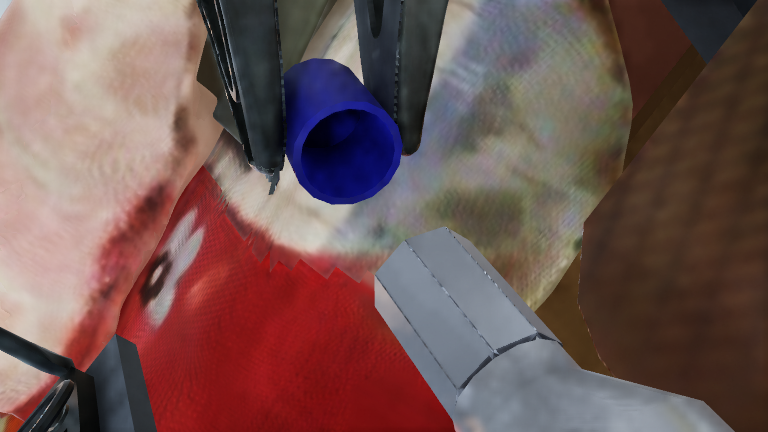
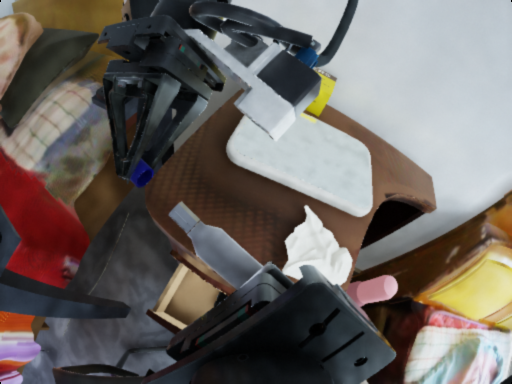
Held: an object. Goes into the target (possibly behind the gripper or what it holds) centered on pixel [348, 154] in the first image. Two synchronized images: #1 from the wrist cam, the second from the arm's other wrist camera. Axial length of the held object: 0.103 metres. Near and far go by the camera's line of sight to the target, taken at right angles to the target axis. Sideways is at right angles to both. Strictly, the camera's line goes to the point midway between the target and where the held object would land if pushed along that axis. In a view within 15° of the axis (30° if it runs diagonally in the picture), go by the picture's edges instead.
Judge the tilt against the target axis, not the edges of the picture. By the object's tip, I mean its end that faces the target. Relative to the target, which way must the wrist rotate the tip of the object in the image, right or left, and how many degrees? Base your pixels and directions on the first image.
Right, 10 degrees
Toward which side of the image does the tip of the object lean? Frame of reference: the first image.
Left
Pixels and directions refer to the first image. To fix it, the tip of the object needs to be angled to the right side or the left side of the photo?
It needs to be angled to the right side.
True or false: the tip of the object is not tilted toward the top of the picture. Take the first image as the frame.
False
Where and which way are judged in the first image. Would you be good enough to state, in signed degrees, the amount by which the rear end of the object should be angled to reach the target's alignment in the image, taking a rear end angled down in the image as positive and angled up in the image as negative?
-8°
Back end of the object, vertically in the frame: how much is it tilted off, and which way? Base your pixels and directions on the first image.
8°, down
